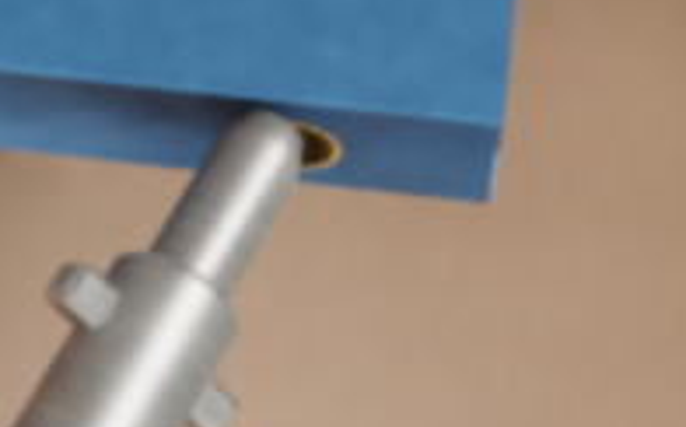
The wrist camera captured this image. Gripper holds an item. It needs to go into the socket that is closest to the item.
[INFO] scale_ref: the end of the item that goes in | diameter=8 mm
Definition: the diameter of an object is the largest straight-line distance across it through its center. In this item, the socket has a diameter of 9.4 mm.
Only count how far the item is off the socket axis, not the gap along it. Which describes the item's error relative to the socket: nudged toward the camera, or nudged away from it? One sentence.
It's nudged toward the camera.

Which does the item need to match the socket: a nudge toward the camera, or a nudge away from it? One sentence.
It needs a nudge away from the camera.

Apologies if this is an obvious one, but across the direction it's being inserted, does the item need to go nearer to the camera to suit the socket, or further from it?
further

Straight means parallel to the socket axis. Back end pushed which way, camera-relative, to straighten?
Away from the camera.

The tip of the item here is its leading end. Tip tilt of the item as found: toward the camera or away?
As found, the tip is tilted 3° away from the camera.

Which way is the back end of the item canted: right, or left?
It's canted left.

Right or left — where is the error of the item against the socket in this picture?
Left

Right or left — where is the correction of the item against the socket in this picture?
Right
